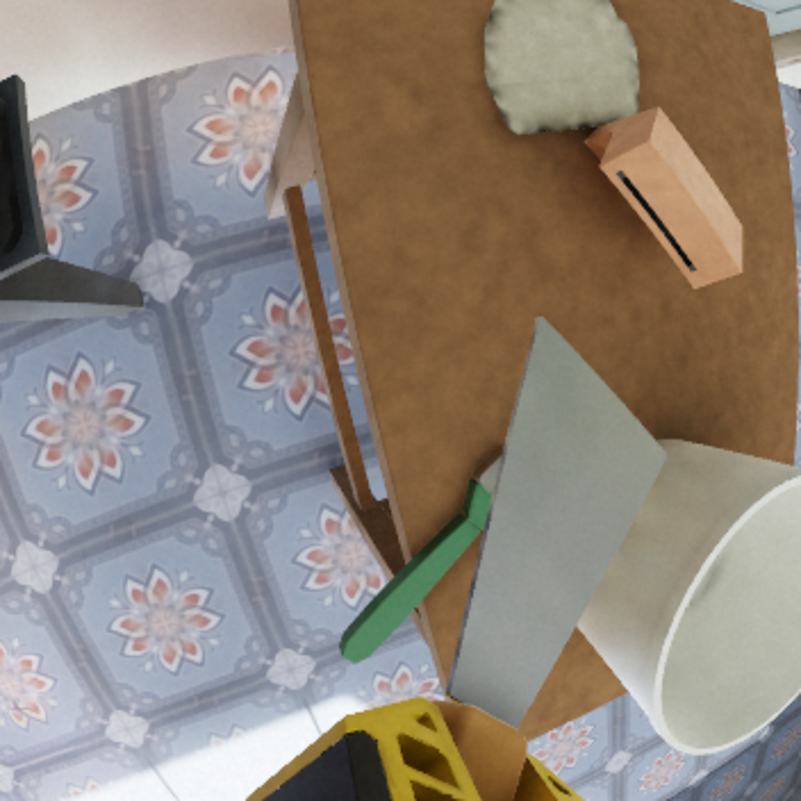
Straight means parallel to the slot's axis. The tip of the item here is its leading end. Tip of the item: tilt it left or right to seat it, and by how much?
Left by 4.3°
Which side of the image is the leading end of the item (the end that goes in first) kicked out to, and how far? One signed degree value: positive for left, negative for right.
-4.3°
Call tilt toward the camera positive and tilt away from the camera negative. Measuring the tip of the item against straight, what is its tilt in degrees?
-4.0°
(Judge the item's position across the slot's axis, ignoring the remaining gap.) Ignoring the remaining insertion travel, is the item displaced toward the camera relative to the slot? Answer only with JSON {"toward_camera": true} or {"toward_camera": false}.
{"toward_camera": true}
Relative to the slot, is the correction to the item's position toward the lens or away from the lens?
Away from the lens
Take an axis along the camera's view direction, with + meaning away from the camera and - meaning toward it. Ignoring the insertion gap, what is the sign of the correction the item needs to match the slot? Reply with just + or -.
+
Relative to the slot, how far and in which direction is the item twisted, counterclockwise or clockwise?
It's twisted 4.3° counterclockwise.
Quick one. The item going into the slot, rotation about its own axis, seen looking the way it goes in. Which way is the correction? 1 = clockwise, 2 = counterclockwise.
1
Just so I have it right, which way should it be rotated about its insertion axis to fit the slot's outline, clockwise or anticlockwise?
Clockwise
